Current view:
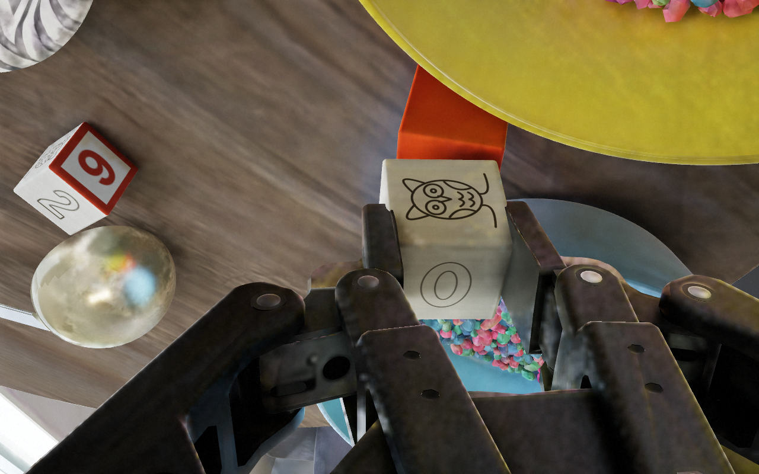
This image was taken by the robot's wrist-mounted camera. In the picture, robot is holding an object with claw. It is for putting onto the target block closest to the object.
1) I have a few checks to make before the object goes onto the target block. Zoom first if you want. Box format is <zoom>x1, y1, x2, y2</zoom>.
<zoom>330, 100, 560, 330</zoom>
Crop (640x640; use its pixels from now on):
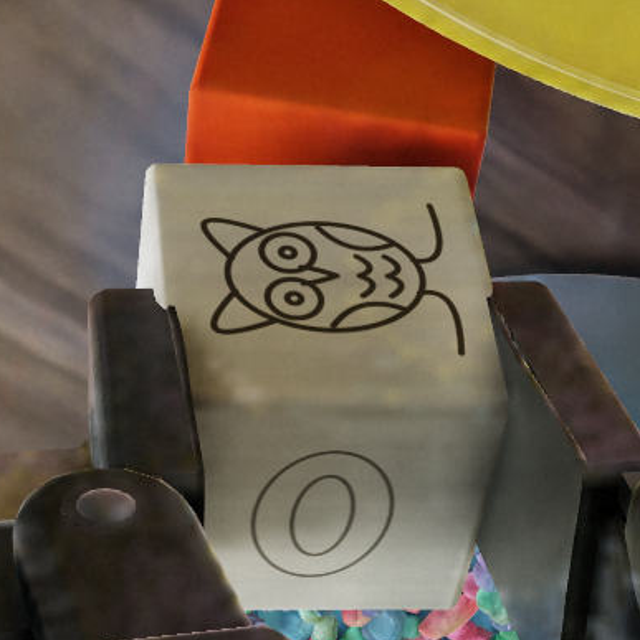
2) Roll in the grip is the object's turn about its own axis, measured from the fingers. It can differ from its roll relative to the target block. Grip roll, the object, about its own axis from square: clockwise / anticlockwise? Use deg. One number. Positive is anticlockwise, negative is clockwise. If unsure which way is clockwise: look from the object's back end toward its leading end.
-1
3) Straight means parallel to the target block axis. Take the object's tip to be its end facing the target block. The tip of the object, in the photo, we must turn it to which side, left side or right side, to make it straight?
right
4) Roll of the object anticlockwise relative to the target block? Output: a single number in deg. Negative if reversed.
-1
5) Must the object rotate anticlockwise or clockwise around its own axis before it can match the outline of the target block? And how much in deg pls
Anticlockwise, 1°
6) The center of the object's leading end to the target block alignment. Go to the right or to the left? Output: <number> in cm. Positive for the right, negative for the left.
0.2
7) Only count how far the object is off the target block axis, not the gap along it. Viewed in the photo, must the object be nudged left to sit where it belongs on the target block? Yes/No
No
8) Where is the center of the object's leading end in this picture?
(288, 274)
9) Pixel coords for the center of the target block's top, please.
(321, 223)
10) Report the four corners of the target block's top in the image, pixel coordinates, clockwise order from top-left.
(187, 89), (489, 135), (442, 346), (172, 302)
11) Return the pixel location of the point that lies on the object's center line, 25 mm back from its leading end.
(316, 474)
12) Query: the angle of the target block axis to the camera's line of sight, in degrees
42°
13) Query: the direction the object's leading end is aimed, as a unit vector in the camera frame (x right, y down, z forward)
[-0.05, -0.75, 0.66]
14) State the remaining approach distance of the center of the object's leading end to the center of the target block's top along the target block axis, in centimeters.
0.8 cm
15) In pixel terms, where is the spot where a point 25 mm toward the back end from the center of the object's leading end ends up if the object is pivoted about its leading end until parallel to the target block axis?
(248, 466)
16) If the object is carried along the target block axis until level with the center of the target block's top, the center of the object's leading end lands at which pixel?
(299, 220)
